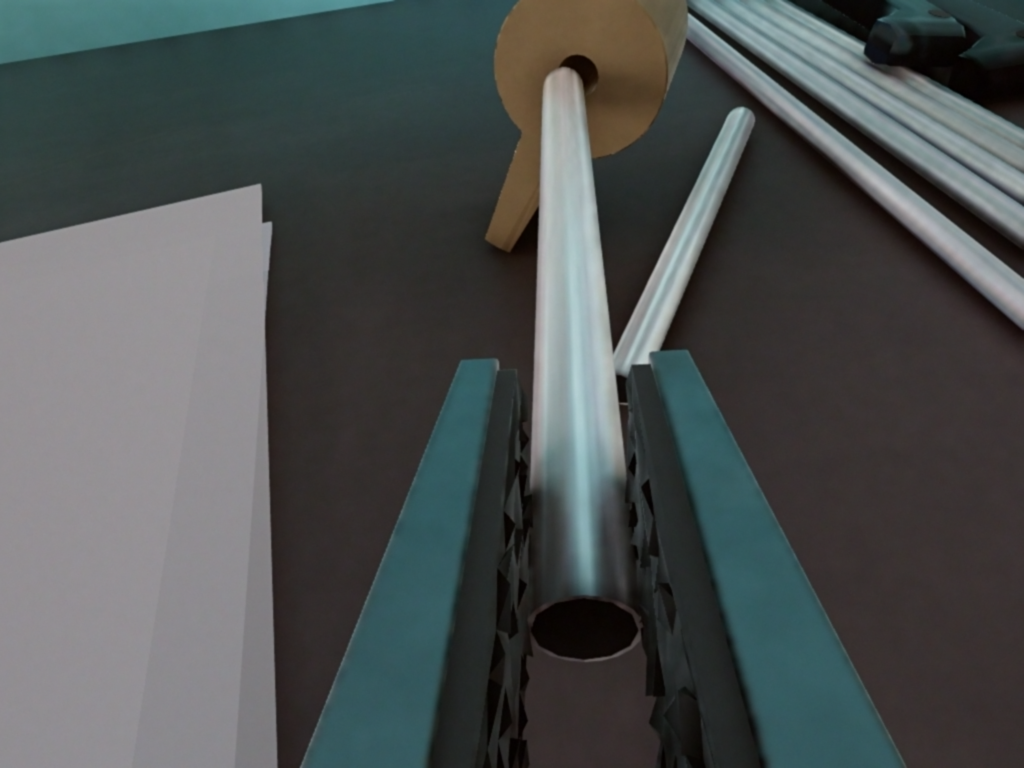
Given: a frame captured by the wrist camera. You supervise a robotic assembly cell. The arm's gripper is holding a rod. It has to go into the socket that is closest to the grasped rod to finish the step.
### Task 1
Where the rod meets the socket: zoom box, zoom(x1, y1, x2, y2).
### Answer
zoom(490, 10, 640, 160)
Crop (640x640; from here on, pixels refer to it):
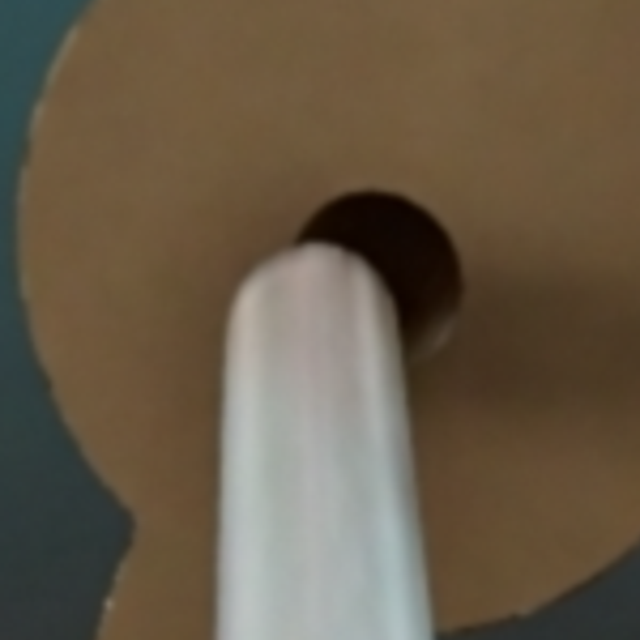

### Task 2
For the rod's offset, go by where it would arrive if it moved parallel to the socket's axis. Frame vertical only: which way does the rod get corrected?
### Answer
Toward the top

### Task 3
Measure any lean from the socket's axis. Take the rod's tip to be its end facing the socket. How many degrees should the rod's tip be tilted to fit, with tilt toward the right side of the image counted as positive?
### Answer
14.6°

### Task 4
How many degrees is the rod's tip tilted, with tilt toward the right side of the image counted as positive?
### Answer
-14.6°

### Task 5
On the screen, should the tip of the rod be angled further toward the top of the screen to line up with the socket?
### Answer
Yes

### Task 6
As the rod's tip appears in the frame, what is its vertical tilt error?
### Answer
Tip tilted down

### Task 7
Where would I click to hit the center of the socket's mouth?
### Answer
[374, 283]

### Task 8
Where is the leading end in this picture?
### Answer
[311, 333]

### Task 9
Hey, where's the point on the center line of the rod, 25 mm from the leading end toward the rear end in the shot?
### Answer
[316, 457]

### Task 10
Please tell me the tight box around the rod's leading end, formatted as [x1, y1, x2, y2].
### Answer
[226, 243, 397, 420]

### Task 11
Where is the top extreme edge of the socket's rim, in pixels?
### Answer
[380, 189]

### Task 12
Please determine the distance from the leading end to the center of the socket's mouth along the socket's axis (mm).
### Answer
7.2

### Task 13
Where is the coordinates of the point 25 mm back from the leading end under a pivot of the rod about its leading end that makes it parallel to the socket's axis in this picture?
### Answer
[211, 492]

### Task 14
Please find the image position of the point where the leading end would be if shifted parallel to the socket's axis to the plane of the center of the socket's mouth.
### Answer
[337, 292]

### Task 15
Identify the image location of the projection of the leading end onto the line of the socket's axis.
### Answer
[349, 323]
